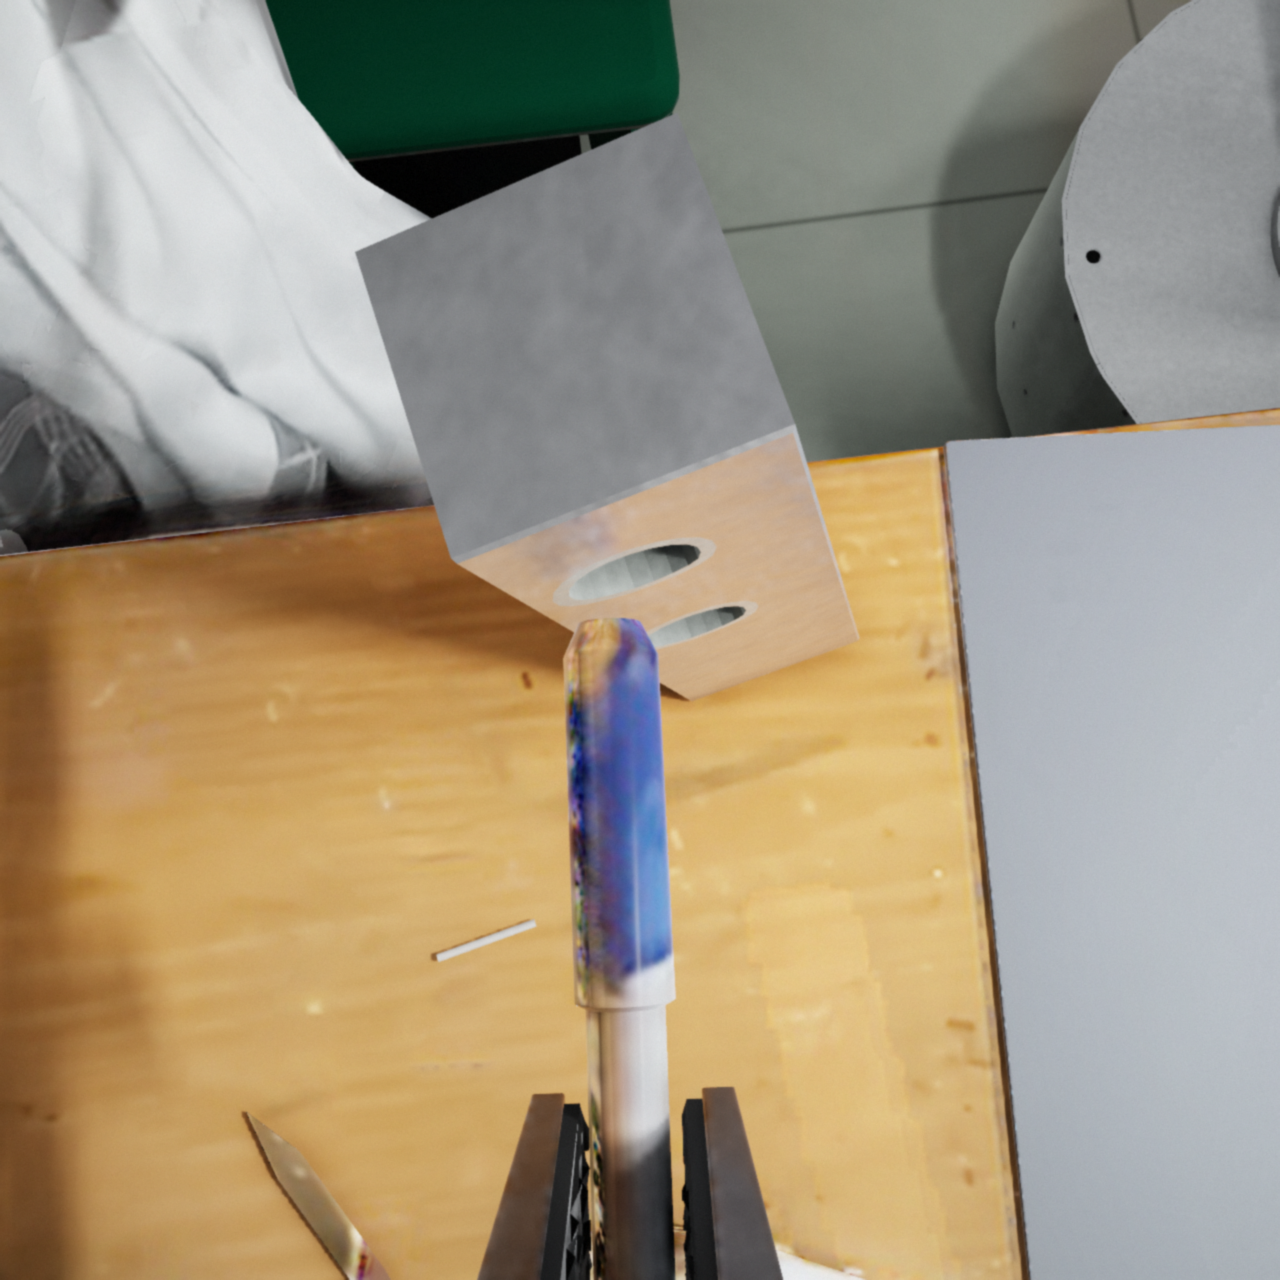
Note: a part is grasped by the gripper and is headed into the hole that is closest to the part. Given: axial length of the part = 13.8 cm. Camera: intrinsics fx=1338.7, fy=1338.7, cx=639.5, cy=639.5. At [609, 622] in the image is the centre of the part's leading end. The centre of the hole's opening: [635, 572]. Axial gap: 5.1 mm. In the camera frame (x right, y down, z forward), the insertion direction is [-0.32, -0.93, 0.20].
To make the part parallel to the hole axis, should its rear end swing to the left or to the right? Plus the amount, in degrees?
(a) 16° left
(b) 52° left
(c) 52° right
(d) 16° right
d
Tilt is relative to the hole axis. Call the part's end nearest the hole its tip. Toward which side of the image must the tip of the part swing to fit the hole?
Left
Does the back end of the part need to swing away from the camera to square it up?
No
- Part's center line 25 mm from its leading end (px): [616, 822]
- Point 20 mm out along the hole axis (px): [686, 720]
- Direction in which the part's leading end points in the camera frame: [-0.04, -0.99, 0.12]
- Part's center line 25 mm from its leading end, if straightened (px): [673, 811]
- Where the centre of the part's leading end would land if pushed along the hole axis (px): [597, 585]
